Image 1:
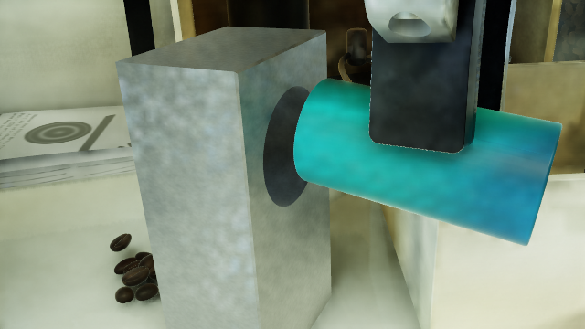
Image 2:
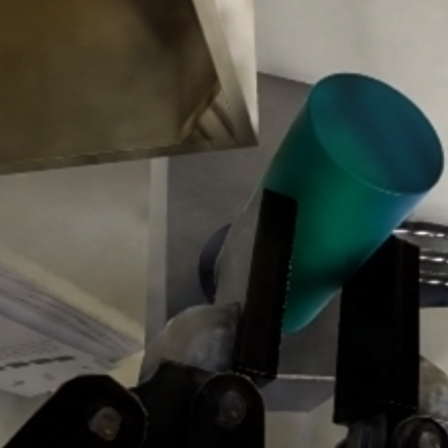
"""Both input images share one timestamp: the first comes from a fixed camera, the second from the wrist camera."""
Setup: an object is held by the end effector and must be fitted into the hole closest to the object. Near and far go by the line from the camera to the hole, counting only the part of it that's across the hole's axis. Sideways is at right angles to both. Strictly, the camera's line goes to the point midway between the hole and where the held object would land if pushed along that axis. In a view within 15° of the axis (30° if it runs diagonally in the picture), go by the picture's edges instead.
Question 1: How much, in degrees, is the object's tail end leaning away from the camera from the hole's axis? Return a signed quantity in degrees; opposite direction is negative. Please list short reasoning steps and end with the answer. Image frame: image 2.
Leading end at (268, 283)
50 mm back along its center line: (357, 159)
If it were straight, that would be at (348, 176)
The difference has a component of 19.6 px further from the camera
At about 3.76 px/mm, that's 19.6 / 3.76 = 5.2 mm
Its tail end leans asin(5.2 / 50) = 6° that way, so its leading end points nearer to the camera
Final answer: 6

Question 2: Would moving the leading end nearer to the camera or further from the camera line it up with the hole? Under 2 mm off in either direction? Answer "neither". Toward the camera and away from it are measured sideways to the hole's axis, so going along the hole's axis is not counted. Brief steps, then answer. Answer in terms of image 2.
Image 2: leading end at (268, 283), hole at (262, 276)
Image 1: leading end at (318, 129), hole at (293, 147)
Let g be the gap along the axis, d the offset away from image 2's camera, and s the offset to the right in image 2
s ≈ 2.5 mm
In image 2 it looks -0.7 mm out along the axis: 0.52 g + 0.85 d - 0.01 s = -0.7
In image 1 it looks 6.2 mm out along the axis: 0.9 g - 0.07 d - 0.42 s = 6.2
Solving: g = 7.6 mm, d = -5.5 mm
Final answer: further
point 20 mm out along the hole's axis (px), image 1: (359, 156)
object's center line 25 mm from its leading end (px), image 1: (404, 151)
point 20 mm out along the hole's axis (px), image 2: (286, 241)
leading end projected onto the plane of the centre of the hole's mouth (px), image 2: (259, 295)
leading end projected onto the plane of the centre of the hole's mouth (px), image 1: (294, 126)

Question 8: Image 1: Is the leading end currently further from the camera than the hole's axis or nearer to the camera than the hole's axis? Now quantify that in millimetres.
nearer, 1.5 mm

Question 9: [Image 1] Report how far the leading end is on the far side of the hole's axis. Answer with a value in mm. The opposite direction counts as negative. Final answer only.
-1.5
